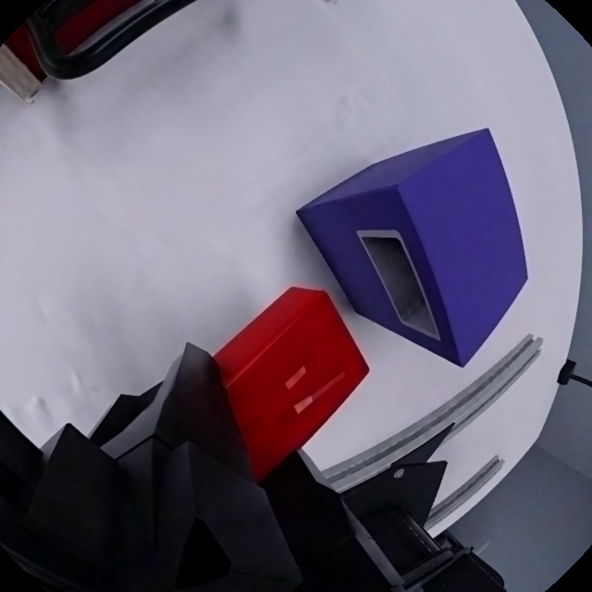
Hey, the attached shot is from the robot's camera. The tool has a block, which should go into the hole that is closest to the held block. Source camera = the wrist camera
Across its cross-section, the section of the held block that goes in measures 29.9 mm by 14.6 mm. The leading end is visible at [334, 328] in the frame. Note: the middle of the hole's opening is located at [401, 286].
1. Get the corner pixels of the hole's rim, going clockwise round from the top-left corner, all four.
[360, 236], [398, 237], [437, 335], [401, 319]

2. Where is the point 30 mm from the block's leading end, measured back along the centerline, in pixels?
[251, 409]

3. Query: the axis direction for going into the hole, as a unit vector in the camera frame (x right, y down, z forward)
[0.79, -0.60, 0.14]

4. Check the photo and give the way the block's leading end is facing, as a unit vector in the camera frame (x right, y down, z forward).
[0.70, -0.61, 0.37]

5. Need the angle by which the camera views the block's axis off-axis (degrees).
67 deg

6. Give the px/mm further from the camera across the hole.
1.5

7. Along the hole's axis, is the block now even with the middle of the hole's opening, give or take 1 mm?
no

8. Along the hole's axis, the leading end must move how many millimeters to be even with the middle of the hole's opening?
23.1 mm

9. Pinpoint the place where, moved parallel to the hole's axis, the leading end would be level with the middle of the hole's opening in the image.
[394, 278]

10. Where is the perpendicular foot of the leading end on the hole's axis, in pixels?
[341, 337]

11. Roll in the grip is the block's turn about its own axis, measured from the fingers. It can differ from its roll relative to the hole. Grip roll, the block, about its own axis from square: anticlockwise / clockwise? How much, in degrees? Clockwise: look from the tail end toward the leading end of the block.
clockwise, 1 deg

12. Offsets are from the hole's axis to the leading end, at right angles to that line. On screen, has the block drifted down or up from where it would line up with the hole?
Up

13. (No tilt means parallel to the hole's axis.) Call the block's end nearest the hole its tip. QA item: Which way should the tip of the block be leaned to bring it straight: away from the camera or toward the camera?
The tip should be leaned 13° toward the camera.

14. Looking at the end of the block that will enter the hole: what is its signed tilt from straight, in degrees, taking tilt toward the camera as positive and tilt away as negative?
-13°

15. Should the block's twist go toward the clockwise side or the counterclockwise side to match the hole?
counterclockwise

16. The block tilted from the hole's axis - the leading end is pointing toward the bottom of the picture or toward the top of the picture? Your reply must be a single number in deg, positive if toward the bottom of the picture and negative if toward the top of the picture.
-7
